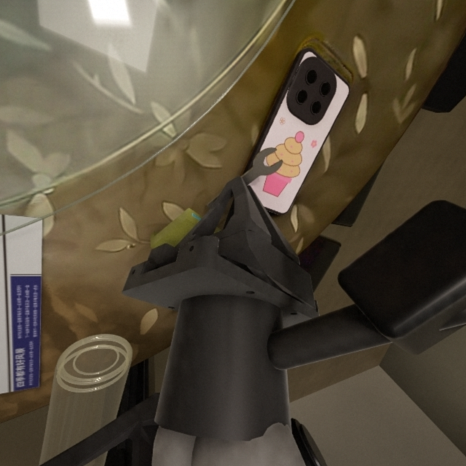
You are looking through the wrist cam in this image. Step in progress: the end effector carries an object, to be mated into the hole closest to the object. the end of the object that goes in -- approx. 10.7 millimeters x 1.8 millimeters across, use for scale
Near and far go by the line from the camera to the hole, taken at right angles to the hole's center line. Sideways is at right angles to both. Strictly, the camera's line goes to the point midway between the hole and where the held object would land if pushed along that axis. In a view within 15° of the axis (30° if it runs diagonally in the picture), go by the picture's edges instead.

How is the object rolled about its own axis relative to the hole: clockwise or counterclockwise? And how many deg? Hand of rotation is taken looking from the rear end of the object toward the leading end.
Unclear from this view: probably between 13 deg clockwise and 22 deg counterclockwise. I'd look again from closer, or from another side.
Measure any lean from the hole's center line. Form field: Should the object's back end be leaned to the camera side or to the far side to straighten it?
The back end should be leaned 7° to the camera side.
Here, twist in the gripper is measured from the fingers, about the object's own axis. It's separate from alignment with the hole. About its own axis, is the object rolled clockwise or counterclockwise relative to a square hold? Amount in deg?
Hard to tell from this view: probably between 15 deg clockwise and 20 deg counterclockwise. I'd look again from closer, or from another side.
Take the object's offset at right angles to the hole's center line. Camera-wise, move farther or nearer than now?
Nearer
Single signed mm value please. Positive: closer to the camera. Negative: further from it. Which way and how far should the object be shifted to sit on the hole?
7.7
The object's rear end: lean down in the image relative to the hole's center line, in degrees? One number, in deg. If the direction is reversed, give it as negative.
0
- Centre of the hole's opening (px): x=197, y=217
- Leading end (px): x=209, y=208
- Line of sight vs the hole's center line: 55 deg
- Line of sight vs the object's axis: 66 deg
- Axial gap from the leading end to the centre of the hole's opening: 11.3 mm
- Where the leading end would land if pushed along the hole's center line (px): x=201, y=214
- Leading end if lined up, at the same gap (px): x=206, y=211
